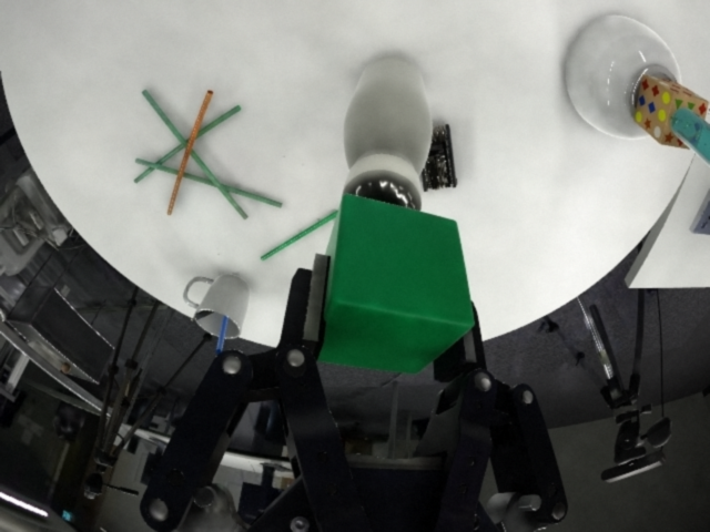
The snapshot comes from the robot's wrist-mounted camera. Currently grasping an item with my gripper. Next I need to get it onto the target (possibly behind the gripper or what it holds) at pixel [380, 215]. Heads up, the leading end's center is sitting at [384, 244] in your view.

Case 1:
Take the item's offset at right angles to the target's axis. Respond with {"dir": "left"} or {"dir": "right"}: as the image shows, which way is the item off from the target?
{"dir": "right"}
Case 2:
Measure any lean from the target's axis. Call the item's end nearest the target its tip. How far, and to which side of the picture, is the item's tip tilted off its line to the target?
3° to the left
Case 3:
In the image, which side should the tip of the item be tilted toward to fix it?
Right
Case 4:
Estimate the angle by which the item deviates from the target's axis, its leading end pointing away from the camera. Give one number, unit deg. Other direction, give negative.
-6
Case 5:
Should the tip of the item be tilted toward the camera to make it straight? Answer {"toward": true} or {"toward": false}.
{"toward": false}
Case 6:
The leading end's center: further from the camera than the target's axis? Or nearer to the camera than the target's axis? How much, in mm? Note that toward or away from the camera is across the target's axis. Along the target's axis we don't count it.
3.3 mm nearer
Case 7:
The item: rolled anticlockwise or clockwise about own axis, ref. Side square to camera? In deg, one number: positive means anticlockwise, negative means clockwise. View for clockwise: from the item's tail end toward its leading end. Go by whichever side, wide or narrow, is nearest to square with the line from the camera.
-18
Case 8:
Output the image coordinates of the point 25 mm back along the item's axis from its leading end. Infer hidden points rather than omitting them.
[384, 290]
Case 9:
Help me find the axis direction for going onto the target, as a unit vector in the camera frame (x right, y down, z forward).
[0.11, -0.72, 0.69]
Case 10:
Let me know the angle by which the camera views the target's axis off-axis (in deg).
38
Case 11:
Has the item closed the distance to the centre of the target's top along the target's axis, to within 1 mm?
No
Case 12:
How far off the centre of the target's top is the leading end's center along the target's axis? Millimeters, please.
25.1 mm
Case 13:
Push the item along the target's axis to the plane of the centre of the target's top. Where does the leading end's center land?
[386, 210]
